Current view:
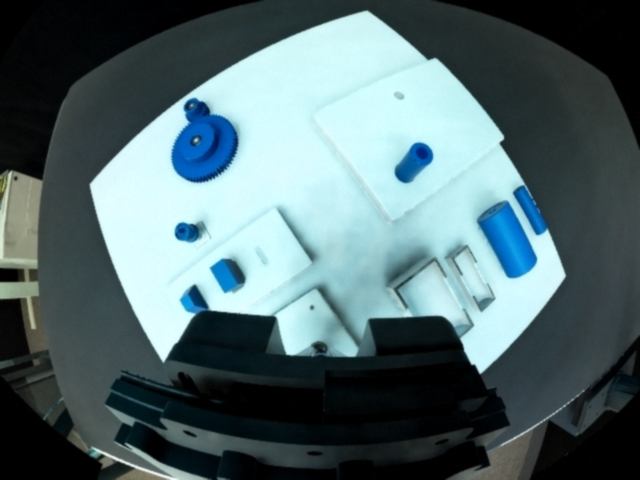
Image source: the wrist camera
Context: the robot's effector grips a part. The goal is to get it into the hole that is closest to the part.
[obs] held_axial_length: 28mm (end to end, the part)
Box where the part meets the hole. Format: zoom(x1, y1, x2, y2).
zoom(270, 290, 370, 390)
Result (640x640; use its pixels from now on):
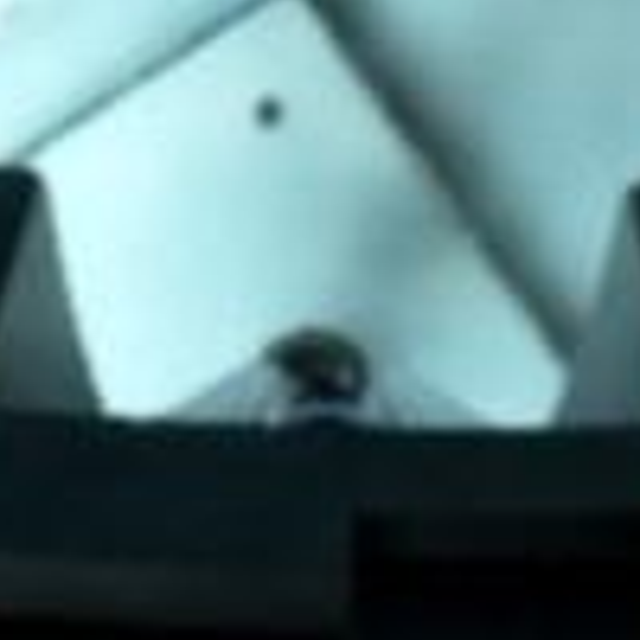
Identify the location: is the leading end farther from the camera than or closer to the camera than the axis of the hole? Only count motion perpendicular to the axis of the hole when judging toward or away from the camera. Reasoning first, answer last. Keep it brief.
Leading end at x=325, y=414, hole at x=311, y=378
Gap along the axis ≈ 1.8 mm
Pushed straight in, it lands at x=325, y=408
Its miss has a component of 29.8 px farther from the camera
Scale that way ≈ 7.94 px/mm
Offset = 29.8 / 7.94 = 3.8 mm
Answer: Farther
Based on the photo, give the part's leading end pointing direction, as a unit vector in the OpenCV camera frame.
[0.02, 0.23, 0.97]
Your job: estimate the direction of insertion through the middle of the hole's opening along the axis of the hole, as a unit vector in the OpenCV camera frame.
[0.01, 0.09, 1.00]
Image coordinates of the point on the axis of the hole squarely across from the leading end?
x=311, y=383
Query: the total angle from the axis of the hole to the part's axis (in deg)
8
